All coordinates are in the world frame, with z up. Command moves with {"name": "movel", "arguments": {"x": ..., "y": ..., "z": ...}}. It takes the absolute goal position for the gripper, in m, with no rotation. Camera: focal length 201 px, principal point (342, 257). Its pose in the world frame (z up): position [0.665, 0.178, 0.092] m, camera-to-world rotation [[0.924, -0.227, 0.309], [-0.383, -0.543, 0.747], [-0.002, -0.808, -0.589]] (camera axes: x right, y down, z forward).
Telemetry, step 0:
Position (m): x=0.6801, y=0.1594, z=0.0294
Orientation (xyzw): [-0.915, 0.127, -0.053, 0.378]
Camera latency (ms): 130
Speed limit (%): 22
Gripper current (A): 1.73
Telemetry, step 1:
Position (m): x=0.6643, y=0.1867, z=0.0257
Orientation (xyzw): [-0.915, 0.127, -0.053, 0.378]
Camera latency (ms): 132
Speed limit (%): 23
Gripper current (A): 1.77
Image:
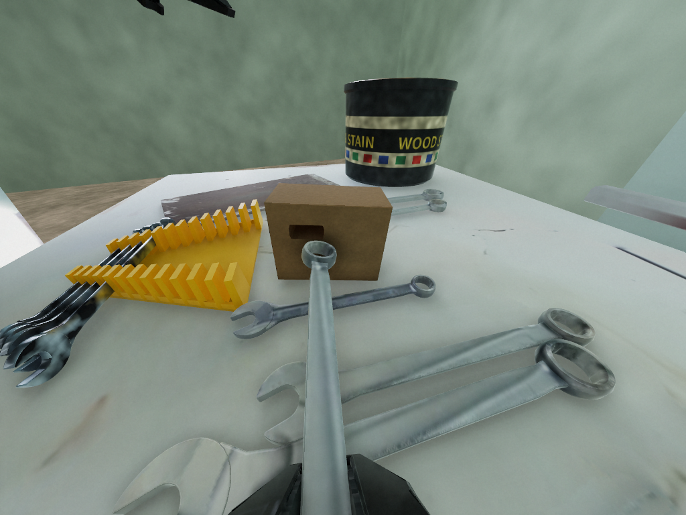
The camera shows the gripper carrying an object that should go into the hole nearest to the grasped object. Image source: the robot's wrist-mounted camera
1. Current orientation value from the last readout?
[-0.915, 0.127, -0.053, 0.378]

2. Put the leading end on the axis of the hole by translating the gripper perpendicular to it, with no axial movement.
{"name": "movel", "arguments": {"x": 0.6582, "y": 0.1890, "z": 0.0329}}
